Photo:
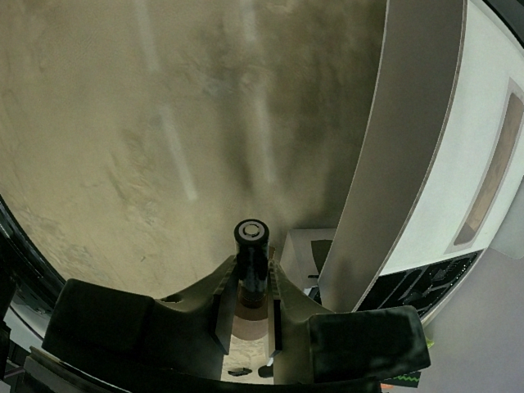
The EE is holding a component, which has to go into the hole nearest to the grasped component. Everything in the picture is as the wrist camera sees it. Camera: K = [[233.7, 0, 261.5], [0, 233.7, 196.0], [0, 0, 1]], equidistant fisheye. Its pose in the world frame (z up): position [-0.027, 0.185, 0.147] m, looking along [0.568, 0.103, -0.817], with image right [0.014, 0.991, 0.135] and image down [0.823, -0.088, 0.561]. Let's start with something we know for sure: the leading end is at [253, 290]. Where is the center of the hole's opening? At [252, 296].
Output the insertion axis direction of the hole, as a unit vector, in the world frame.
[0.99, -0.13, 0.00]
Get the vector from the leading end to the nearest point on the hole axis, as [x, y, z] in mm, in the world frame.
[0.0, 0.3, -0.3]
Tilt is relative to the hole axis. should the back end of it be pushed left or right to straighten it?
right
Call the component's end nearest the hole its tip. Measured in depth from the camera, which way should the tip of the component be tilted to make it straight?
Toward the camera
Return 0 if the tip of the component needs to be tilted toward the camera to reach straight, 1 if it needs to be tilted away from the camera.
0
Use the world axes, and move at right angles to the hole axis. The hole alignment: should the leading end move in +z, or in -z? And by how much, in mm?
0 mm
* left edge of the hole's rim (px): [238, 293]
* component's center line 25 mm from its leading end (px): [252, 272]
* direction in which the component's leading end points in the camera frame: [-0.02, 0.78, 0.63]
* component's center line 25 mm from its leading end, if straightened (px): [256, 269]
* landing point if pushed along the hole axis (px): [252, 296]
